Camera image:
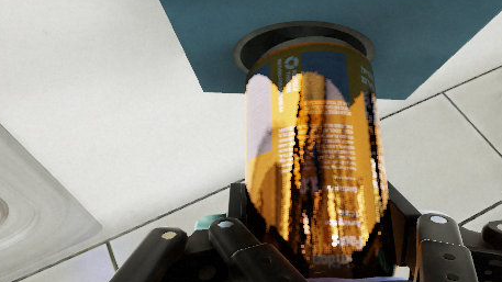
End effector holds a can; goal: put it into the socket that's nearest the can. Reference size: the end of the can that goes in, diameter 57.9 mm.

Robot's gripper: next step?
Swing the can's back end 5° to the left and 8° further from the camera, pivoting on its leading end. Move the can 2.4 mm to the left and 0.8 mm further from the camera. Then push it straight in.
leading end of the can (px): [306, 68]
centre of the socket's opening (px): [301, 59]
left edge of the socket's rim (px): [240, 59]
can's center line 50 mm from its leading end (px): [312, 169]
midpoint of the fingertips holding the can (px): [305, 196]
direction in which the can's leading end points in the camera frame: [0.00, -0.96, 0.30]
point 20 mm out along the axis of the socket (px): [299, 99]
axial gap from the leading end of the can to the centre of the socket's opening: 4.8 mm
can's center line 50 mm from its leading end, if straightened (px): [301, 172]
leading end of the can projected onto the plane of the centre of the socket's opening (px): [306, 58]
